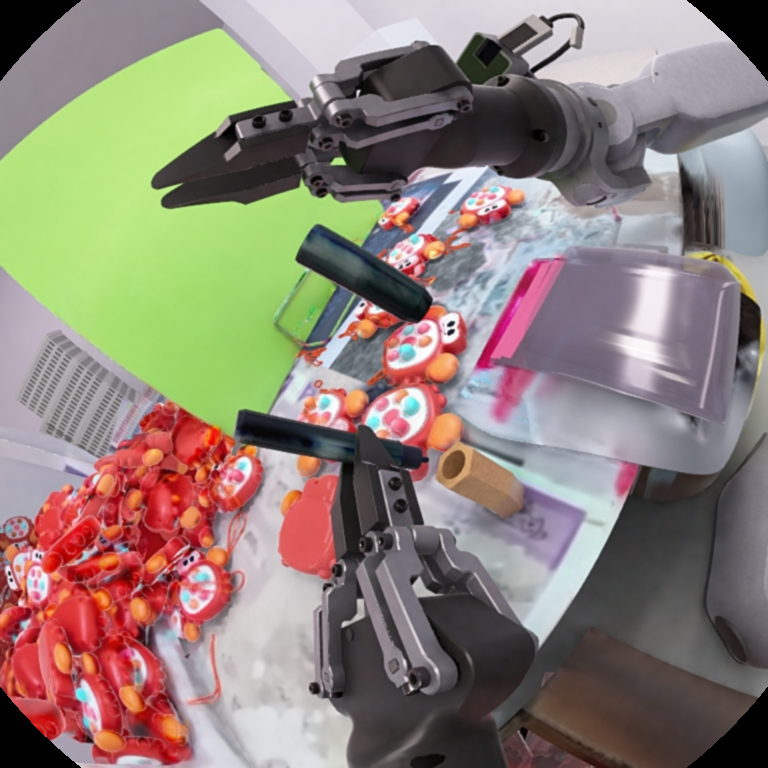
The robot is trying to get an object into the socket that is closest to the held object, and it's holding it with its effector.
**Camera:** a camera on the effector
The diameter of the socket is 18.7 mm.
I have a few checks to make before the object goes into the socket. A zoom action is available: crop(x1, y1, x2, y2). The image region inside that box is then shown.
crop(320, 390, 480, 550)
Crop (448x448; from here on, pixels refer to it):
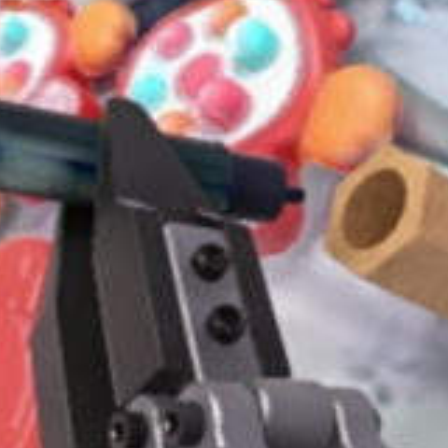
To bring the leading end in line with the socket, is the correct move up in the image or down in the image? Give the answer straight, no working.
Up
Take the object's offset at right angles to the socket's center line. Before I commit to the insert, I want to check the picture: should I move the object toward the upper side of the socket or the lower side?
Move it toward the upper side in the picture.
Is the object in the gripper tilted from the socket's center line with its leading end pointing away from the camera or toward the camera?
Away
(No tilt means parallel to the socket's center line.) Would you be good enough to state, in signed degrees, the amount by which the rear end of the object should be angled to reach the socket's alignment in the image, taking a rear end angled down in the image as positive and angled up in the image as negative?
-16°
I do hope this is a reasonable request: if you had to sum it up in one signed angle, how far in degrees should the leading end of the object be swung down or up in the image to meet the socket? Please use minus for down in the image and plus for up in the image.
-16°
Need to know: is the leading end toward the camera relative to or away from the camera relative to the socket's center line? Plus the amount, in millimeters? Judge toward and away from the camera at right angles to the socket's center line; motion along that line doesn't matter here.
Toward, 2.7 mm
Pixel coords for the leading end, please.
(304, 196)
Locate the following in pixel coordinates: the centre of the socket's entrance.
(373, 208)
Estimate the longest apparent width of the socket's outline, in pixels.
90 px
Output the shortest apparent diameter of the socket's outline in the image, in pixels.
55 px
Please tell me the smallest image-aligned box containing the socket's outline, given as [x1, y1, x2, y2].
[342, 168, 406, 249]
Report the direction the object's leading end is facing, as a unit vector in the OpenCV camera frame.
[0.87, 0.24, 0.44]
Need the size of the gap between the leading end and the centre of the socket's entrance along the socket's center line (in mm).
19.2 mm
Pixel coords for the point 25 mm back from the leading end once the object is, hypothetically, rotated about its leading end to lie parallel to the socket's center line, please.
(205, 143)
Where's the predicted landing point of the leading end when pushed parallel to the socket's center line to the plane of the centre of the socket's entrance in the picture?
(370, 231)
